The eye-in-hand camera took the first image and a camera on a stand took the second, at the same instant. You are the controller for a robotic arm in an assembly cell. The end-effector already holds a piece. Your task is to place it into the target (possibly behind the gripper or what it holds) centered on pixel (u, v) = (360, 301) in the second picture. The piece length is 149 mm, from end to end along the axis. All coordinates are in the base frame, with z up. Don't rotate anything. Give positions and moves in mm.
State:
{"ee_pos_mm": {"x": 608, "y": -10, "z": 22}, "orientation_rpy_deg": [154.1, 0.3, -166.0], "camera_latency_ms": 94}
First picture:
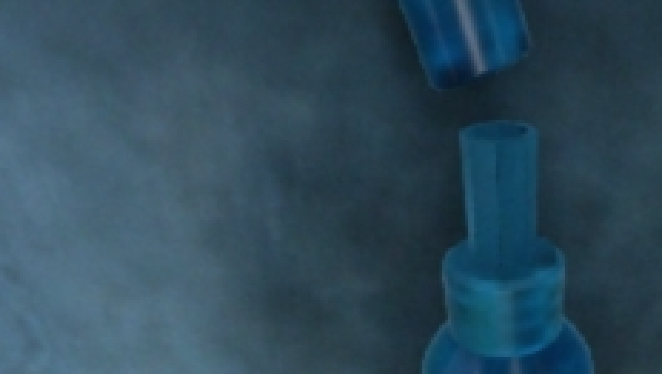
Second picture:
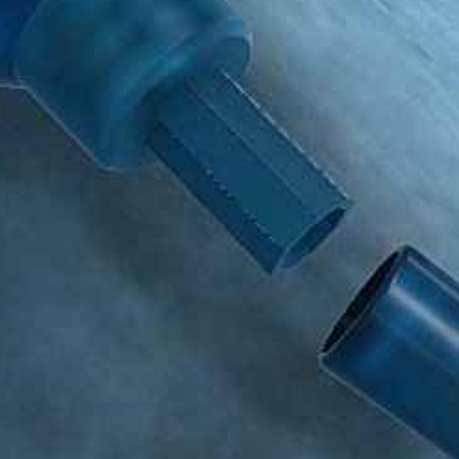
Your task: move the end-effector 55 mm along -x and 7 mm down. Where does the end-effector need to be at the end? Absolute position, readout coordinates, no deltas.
{"x": 553, "y": -10, "z": 15}
